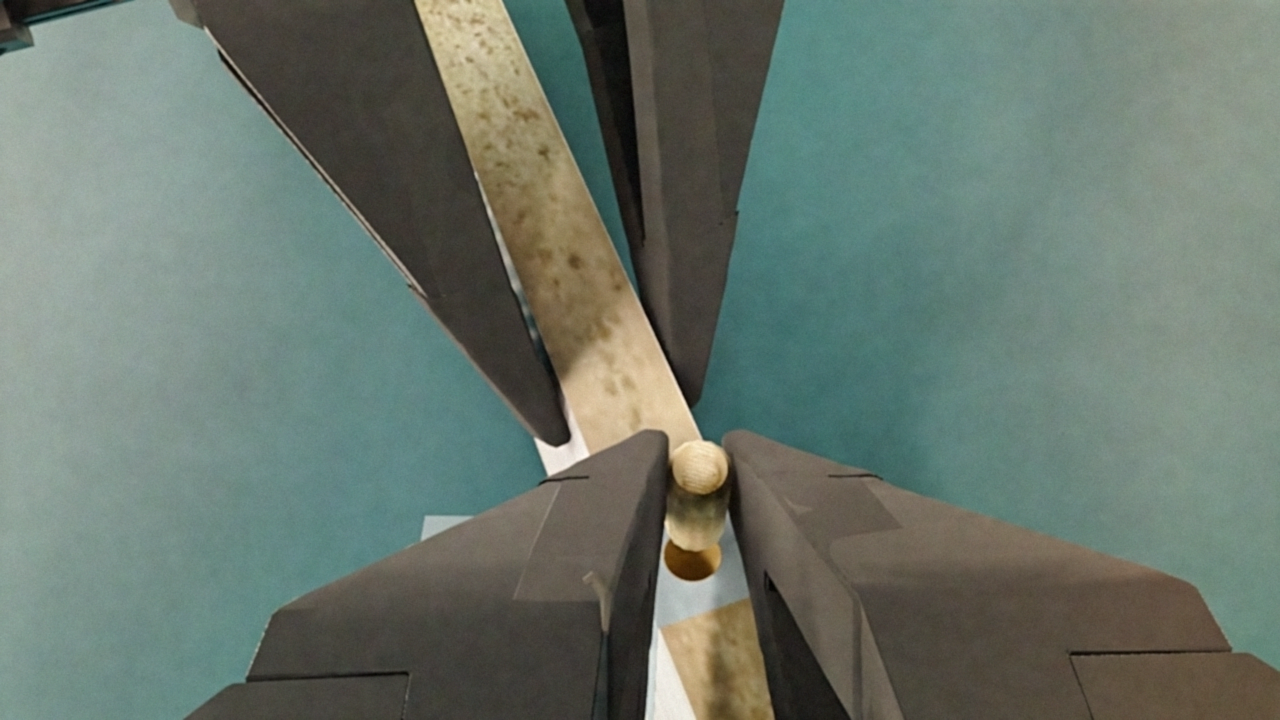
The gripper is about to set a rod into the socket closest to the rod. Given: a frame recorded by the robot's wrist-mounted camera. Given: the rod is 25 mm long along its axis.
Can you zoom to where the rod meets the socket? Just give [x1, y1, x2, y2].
[540, 370, 800, 630]
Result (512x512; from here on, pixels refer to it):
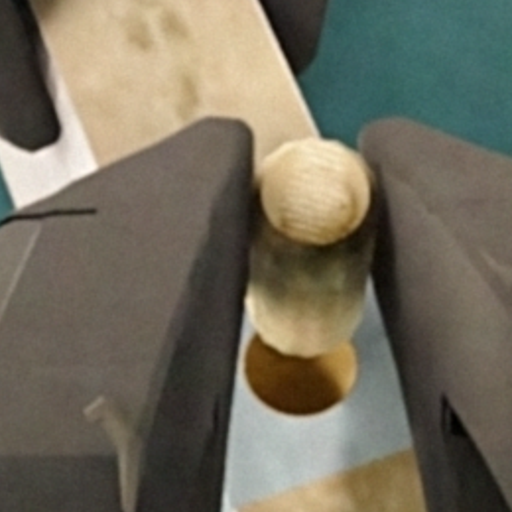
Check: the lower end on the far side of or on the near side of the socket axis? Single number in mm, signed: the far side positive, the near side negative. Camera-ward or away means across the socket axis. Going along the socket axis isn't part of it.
1.9
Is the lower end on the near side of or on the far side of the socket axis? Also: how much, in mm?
1.9 mm to the far side
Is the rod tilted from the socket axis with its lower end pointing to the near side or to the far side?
far side
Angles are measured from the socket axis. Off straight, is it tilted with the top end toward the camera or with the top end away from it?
Top toward
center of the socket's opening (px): (299, 364)
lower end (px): (305, 305)
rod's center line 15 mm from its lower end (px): (311, 240)
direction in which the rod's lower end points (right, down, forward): [0.01, 0.38, 0.92]
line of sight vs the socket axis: 26 degrees
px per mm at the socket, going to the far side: 13.0
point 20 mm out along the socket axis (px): (307, 223)
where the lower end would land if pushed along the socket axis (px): (303, 340)
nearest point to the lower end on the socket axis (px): (301, 330)
